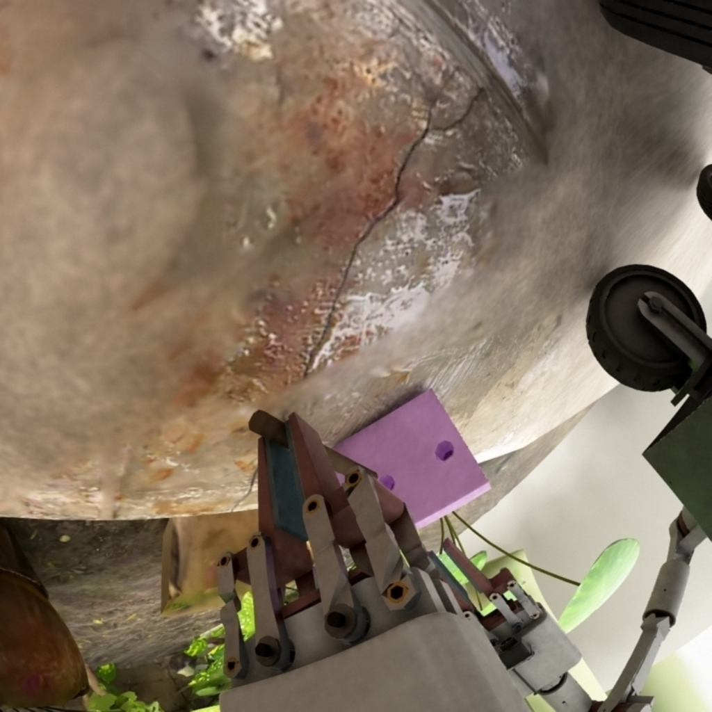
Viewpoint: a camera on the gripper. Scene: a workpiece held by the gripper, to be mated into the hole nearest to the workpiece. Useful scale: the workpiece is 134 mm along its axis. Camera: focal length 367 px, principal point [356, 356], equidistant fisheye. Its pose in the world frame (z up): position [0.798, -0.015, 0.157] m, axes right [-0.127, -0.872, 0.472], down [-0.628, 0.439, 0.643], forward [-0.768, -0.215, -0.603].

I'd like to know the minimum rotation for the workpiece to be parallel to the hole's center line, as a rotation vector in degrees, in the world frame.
[1, -3, -2]
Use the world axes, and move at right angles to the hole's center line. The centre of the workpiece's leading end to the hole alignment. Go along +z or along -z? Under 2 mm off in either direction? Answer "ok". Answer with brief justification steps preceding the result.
Move down in the image ≈ -0.3 mm, along [-0.27, 0.82, 0.51]
Move farther from the camera ≈ 0.1 mm, along [-0.16, 0.48, -0.86]
z: -0.3 × 0.51 + 0.1 × -0.86 = -0.2 mm
=> ok
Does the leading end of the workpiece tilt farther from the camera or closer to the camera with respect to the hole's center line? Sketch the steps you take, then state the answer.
Leading end at [371, 478]
50 mm back along its center line: [340, 463]
If it were straight, that would be at [343, 465]
The difference has a component of 4.1 px farther from the camera
At about 1.36 px/mm, that's 4.1 / 1.36 = 3.0 mm
Its back end leans asin(3.0 / 50) = 3° that way, so its leading end points closer to the camera
=> closer
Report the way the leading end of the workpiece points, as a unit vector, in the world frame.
[-0.94, -0.34, 0.05]
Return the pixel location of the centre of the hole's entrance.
[385, 484]
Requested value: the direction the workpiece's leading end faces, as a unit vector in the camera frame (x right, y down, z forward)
[0.44, 0.47, 0.76]
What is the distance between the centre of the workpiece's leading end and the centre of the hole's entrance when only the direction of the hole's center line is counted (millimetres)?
32.4
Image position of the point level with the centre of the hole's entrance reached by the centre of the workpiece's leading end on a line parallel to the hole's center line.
[384, 484]
